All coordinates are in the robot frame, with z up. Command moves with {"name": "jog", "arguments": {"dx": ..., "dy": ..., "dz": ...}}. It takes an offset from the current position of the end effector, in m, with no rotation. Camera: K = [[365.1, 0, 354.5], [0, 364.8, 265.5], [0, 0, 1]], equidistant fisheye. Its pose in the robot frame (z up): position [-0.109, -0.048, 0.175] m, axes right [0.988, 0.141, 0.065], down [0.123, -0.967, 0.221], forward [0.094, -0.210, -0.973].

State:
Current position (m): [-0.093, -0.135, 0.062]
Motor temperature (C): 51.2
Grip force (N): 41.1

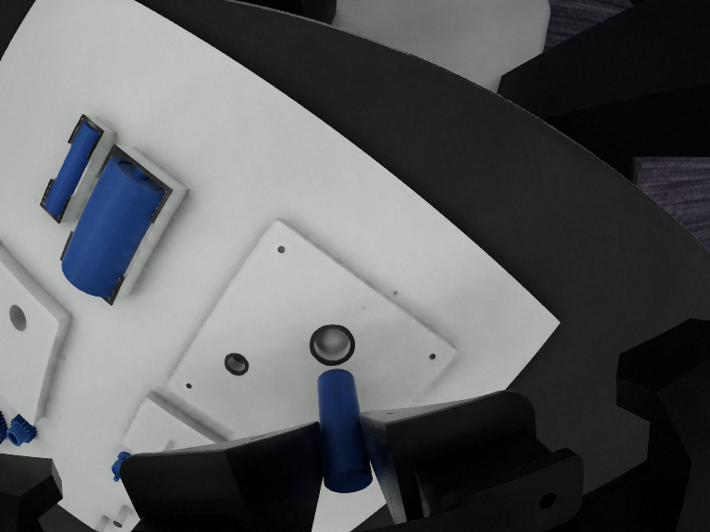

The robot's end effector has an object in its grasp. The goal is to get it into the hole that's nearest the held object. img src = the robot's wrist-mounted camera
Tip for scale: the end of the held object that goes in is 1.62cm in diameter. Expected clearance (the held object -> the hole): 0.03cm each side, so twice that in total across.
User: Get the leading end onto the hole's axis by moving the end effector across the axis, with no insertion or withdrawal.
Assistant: {"name": "jog", "arguments": {"dx": -0.002, "dy": 0.006, "dz": 0.000}}
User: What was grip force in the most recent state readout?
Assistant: 41.1 N
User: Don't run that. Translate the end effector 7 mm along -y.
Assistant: {"name": "jog", "arguments": {"dx": 0.000, "dy": -0.007, "dz": 0.000}}
